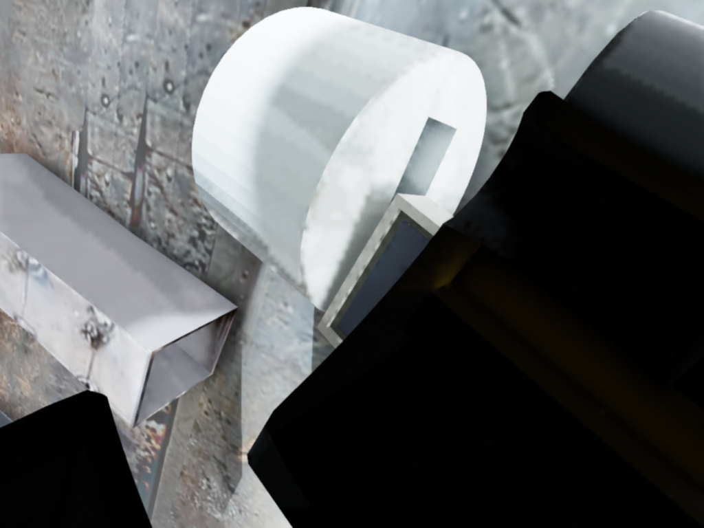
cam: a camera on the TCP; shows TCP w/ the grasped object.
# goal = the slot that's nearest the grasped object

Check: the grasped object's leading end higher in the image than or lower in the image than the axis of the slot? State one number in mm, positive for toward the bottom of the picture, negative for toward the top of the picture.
18.1

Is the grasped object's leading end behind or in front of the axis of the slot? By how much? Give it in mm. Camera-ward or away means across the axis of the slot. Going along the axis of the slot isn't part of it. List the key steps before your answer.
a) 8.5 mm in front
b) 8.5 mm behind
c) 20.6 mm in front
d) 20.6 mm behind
Leading end at (369, 264), slot at (407, 203)
Gap along the axis ≈ 4.6 mm
Pushed straight in, it lands at (356, 254)
Its miss has a component of 15.1 px toward the viewer
Scale that way ≈ 1.77 px/mm
Offset = 15.1 / 1.77 = 8.5 mm
Answer: a

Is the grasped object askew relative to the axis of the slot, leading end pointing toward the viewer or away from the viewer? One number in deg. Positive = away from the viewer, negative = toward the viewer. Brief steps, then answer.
If it were straight, the grasped object would be seen about 64° from end-on
It's seen about 67° from end-on
Its back end leans 67 - 64 = 3° away from the viewer, so its leading end points toward the viewer
Answer: -3
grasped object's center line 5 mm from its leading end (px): (383, 277)
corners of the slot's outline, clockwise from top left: (428, 116), (457, 129), (391, 267), (358, 274)
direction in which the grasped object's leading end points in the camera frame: [-0.65, -0.63, 0.42]
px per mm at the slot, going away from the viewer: 1.7
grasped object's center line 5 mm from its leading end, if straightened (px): (385, 274)
